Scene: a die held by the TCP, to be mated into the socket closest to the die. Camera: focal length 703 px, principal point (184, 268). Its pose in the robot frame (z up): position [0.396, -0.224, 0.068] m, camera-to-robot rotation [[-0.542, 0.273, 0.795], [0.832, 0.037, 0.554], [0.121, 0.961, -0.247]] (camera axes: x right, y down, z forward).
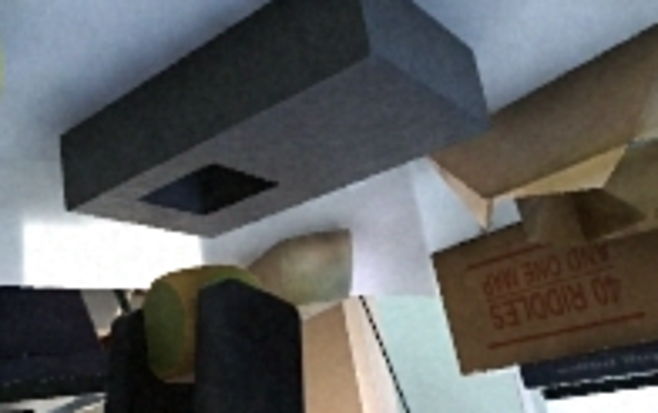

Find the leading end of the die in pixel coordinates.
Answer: (199, 277)
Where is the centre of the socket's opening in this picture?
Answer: (207, 192)
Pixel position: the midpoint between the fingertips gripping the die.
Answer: (201, 312)
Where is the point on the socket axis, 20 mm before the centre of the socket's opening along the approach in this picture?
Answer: (221, 288)
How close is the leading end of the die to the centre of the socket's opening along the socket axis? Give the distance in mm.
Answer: 17.1 mm
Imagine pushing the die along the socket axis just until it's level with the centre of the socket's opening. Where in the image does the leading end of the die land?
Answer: (188, 195)
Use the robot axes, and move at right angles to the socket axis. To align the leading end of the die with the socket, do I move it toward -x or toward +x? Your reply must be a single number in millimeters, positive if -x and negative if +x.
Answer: +2.7
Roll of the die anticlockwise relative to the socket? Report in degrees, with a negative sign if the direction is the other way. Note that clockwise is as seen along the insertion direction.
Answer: +15
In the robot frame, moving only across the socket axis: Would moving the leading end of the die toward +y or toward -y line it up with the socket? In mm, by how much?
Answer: +y, 2.9 mm
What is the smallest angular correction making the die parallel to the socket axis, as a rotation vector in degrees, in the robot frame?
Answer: [0, 0, 0]
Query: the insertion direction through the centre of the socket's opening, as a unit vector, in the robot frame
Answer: [0.00, 0.00, -1.00]
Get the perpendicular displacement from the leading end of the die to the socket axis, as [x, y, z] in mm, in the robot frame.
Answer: [-2.7, 2.9, 0.0]
